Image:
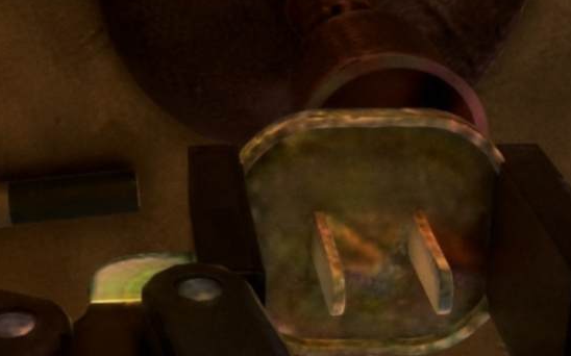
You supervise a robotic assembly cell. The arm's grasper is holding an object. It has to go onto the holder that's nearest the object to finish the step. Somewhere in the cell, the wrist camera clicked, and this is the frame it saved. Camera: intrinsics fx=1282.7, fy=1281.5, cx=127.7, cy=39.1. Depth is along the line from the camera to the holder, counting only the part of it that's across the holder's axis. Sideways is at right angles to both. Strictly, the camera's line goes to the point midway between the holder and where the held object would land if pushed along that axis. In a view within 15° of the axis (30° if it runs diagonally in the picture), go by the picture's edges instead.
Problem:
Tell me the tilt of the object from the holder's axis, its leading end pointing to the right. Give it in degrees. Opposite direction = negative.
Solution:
-1

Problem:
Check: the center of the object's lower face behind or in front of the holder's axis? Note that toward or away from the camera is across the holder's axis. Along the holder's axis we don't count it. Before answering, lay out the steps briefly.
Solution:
Leading end at (364, 228), holder at (391, 145)
Gap along the axis ≈ 28.0 mm
Pushed straight on, it lands at (331, 134)
Its miss has a component of 30.9 px toward the viewer
Scale that way ≈ 5.84 px/mm
Offset = 30.9 / 5.84 = 5.3 mm
So: in front

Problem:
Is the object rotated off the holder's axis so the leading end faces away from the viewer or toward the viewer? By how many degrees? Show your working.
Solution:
If it were straight, the object would be seen about 32° from end-on
It's seen about 27° from end-on
Its rear end leans 32 - 27 = 5° toward the viewer, so its leading end points away from the viewer
So: away, 5 deg
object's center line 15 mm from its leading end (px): (386, 282)
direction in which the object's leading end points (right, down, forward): [0.00, -0.30, 0.96]
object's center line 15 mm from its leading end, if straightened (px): (386, 291)
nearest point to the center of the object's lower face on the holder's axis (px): (432, 240)
